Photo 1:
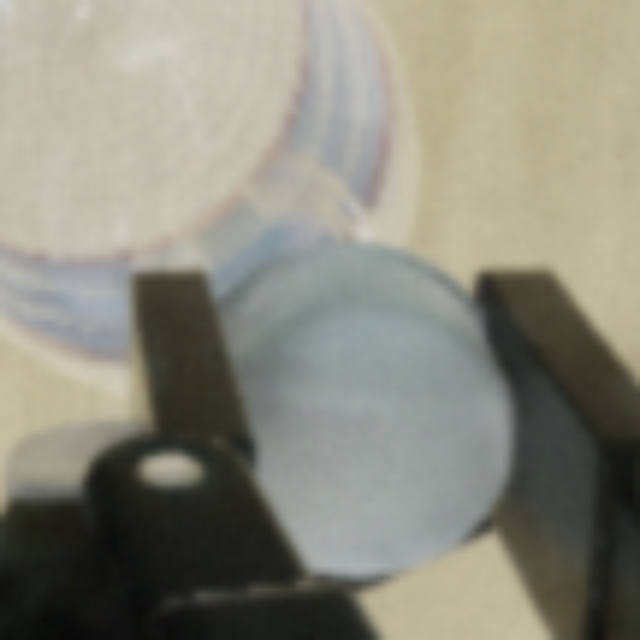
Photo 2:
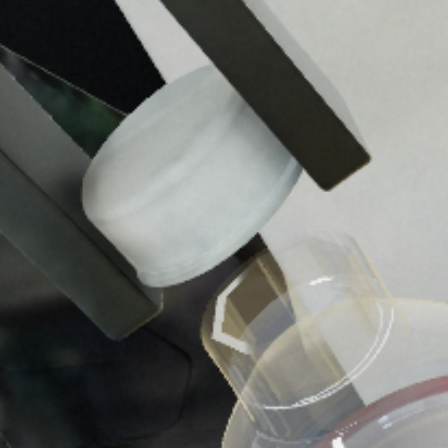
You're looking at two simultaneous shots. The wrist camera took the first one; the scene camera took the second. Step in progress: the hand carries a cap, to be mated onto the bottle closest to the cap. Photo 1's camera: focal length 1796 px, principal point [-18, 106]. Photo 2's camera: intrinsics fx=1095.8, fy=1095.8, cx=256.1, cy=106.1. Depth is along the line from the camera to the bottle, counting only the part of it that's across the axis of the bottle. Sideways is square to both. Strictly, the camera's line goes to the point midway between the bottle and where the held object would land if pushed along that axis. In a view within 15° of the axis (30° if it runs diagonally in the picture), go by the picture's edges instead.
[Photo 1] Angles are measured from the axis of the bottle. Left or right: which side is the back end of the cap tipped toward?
Left
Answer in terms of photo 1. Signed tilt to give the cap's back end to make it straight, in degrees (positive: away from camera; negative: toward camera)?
+6.3°
